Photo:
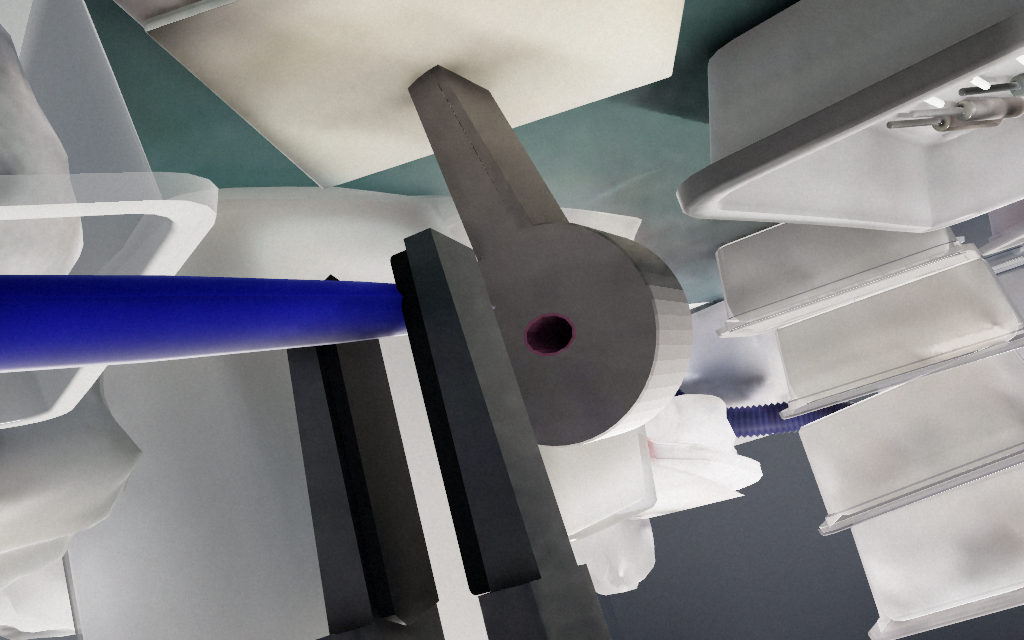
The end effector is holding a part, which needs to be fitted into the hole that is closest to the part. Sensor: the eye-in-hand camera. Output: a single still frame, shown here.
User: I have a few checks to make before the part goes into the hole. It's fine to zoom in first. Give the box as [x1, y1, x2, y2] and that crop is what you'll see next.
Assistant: [470, 220, 630, 380]
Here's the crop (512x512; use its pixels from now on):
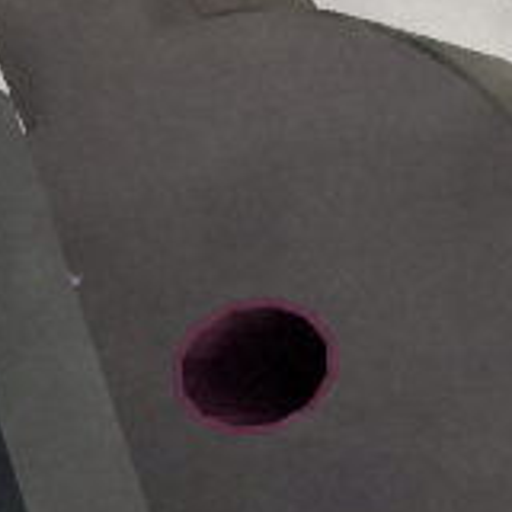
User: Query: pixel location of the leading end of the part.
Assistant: (75,280)
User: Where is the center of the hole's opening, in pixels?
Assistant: (253,366)
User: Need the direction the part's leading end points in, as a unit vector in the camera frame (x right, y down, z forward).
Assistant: [0.33, -0.03, 0.94]
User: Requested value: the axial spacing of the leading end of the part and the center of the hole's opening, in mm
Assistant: 25
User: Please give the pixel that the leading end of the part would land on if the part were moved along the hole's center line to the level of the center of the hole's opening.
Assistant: (256,291)
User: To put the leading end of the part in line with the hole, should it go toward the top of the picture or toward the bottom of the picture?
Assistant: Down
